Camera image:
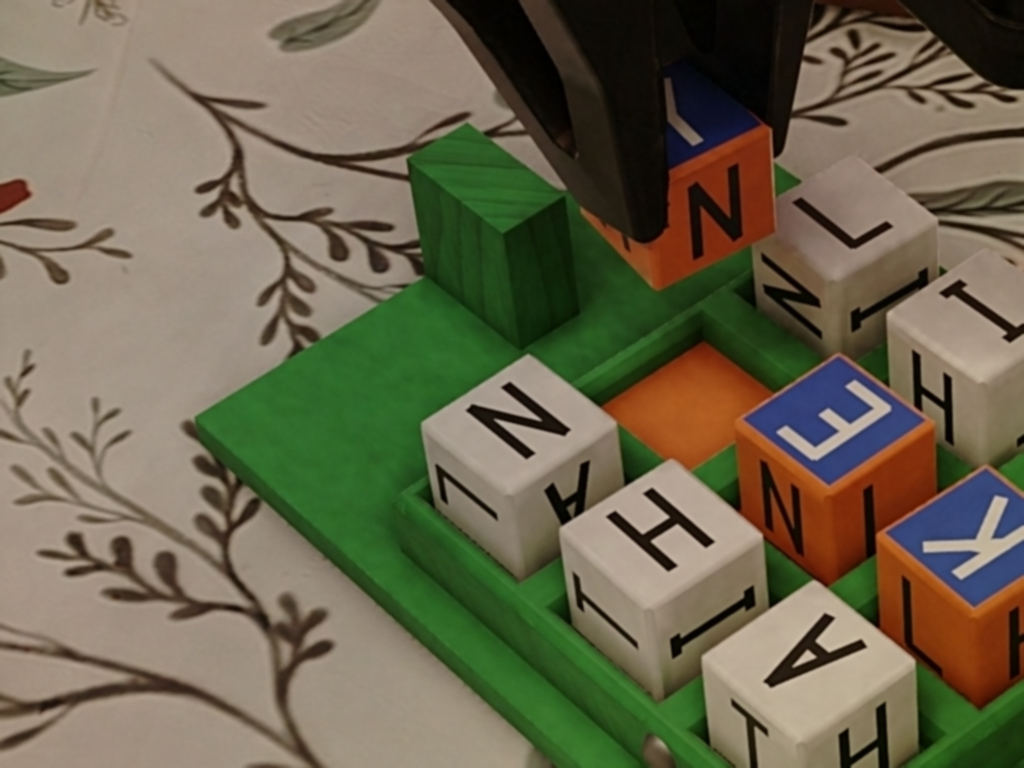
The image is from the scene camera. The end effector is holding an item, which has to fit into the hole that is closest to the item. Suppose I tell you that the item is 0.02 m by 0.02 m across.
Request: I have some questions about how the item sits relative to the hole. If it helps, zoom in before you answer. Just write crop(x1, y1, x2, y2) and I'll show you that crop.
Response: crop(330, 0, 960, 630)
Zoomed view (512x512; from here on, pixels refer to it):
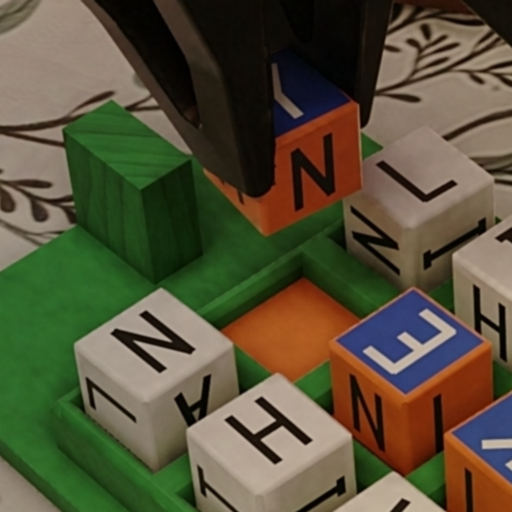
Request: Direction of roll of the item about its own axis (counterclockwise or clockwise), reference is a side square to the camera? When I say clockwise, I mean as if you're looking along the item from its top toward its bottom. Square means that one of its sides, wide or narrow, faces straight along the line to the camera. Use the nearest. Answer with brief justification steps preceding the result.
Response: Across its bottom, its midline runs from (233, 207) to (332, 158)
Square to the camera, that would run from (223, 187) to (342, 177)
So it's rolled about 30° counterclockwise
=> Counterclockwise
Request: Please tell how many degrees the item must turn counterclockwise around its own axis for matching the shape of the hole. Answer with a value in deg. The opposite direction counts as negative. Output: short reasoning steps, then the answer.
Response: Across its bottom, its midline runs from (233, 207) to (332, 158)
Matched to the hole, that would run from (237, 211) to (328, 154)
So it's rolled about 7° clockwise
=> 7
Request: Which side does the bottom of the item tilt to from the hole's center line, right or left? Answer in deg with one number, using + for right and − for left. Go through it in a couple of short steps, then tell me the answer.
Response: Bottom at (283, 182)
20 mm back along its center line: (276, 93)
If it were straight, that would be at (274, 91)
The difference has a component of 2.0 px right
At about 6.14 px/mm, that's 2.0 / 6.14 = 0.3 mm
Its top leans asin(0.3 / 20) = 1° that way, so its bottom points left
=> -1
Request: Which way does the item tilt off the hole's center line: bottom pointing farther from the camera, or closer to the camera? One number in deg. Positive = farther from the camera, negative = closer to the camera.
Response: 2
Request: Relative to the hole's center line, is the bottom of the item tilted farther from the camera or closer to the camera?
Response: Farther
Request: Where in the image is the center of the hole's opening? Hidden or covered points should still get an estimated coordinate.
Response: (295, 316)
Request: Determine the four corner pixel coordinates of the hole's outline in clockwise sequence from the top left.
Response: (201, 316), (302, 251), (389, 317), (287, 384)
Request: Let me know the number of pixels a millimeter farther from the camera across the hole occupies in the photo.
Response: 4.0
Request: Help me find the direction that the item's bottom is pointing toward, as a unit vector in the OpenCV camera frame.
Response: [0.09, 0.69, 0.72]
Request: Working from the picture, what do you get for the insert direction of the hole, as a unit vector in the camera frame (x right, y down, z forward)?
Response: [0.11, 0.71, 0.69]
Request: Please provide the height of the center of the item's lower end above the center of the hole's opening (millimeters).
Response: 31.8
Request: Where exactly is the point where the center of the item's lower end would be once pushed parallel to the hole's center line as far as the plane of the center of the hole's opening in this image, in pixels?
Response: (296, 316)
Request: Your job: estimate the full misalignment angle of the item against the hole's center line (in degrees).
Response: 2
